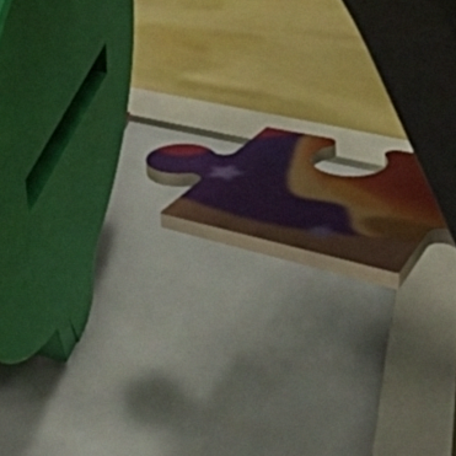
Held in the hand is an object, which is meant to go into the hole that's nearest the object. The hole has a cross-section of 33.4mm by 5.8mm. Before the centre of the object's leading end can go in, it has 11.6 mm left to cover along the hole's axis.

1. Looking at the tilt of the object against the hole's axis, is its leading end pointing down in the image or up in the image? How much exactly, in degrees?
up, 2 degrees
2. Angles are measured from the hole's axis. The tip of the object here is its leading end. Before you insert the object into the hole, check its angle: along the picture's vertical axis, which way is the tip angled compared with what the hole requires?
Up
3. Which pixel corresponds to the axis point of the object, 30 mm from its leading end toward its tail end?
[359, 202]
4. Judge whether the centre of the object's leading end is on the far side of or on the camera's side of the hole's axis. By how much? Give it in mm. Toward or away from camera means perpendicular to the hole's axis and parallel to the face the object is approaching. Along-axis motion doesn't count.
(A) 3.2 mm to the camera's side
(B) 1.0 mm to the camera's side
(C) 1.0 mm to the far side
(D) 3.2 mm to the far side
D
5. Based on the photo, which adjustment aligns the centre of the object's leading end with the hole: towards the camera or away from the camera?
towards
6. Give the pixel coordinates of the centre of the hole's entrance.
[70, 120]
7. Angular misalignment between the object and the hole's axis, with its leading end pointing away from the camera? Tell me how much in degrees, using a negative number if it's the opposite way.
19
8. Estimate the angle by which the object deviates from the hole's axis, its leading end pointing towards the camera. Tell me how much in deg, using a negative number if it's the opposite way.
-19
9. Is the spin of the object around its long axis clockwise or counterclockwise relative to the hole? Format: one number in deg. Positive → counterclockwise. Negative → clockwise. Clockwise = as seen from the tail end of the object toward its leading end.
-13
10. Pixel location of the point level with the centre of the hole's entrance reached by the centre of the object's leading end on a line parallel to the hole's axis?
[73, 144]
